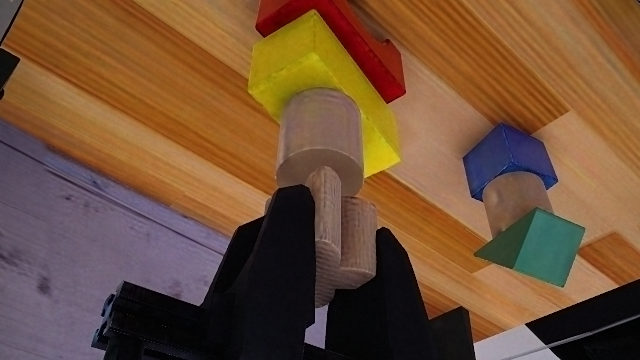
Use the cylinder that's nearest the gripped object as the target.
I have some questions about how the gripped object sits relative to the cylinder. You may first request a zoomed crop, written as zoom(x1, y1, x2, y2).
zoom(210, 80, 450, 320)
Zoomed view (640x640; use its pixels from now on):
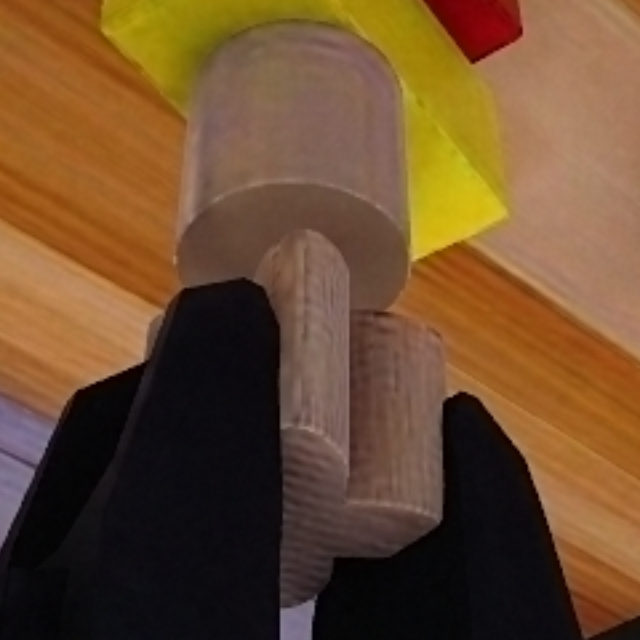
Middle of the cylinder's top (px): [292, 266]
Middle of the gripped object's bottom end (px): [295, 334]
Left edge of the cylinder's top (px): [172, 264]
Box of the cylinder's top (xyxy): [174, 180, 412, 342]
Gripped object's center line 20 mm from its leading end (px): [290, 488]
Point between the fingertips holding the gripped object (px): [300, 401]
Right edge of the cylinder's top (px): [412, 269]
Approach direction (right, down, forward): [0.02, -0.74, 0.68]
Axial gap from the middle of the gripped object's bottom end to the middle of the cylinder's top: 15.3 mm
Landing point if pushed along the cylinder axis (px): [297, 233]
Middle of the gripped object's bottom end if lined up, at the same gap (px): [290, 366]
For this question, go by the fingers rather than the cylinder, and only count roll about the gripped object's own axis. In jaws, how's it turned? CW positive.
+11°
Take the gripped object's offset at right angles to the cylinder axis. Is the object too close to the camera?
Yes.
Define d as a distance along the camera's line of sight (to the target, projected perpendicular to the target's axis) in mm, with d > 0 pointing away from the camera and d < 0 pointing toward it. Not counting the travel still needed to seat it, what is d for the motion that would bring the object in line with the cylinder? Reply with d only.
5.7
